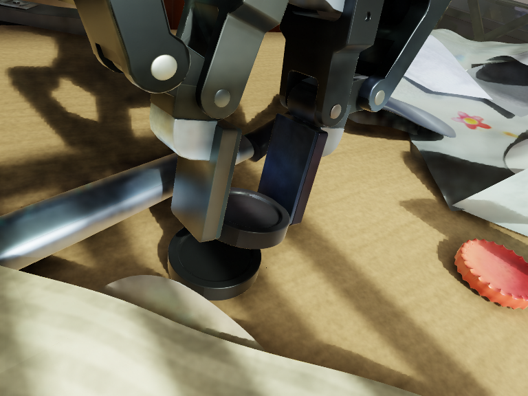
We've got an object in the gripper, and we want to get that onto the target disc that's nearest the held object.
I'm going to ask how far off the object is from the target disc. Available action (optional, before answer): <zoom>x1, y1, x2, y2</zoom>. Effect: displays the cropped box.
<zoom>120, 120, 350, 350</zoom>
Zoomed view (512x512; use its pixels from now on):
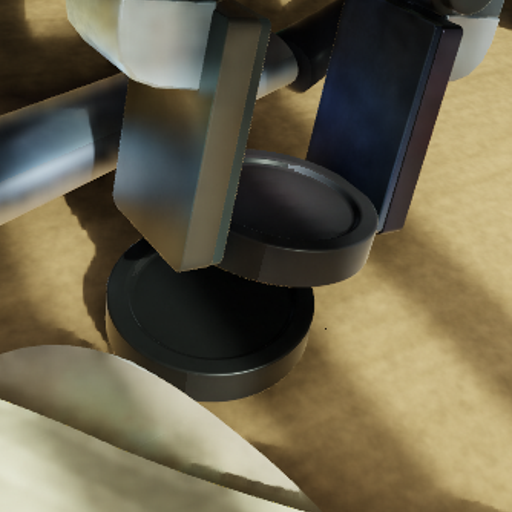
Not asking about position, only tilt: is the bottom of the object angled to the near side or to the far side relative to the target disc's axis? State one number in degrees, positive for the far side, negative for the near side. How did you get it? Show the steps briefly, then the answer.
If it were straight, the object would be seen about 48° from end-on
It's seen about 61° from end-on
Its upper end leans 61 - 48 = 13° to the far side, so its bottom points to the near side
=> -13
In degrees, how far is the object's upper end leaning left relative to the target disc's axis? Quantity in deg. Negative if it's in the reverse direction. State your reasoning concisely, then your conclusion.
Bottom at (271, 229)
10 mm back along its center line: (285, 175)
If it were straight, that would be at (280, 181)
The difference has a component of 4.6 px right
At about 6.51 px/mm, that's 4.6 / 6.51 = 0.7 mm
Its upper end leans asin(0.7 / 10) = 4° that way, so its bottom points left
=> -4
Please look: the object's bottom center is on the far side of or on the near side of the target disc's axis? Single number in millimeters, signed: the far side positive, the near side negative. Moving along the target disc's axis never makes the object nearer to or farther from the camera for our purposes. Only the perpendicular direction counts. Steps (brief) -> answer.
Bottom at (271, 229), target disc at (213, 290)
Gap along the axis ≈ 5.8 mm
Pushed straight on, it lands at (266, 255)
Its miss has a component of 42.1 px to the far side
Scale that way ≈ 4.49 px/mm
Offset = 42.1 / 4.49 = 9.4 mm
=> +9.4
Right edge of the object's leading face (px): (367, 250)
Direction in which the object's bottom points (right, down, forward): [-0.24, 0.88, 0.41]
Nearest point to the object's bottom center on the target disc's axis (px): (216, 263)
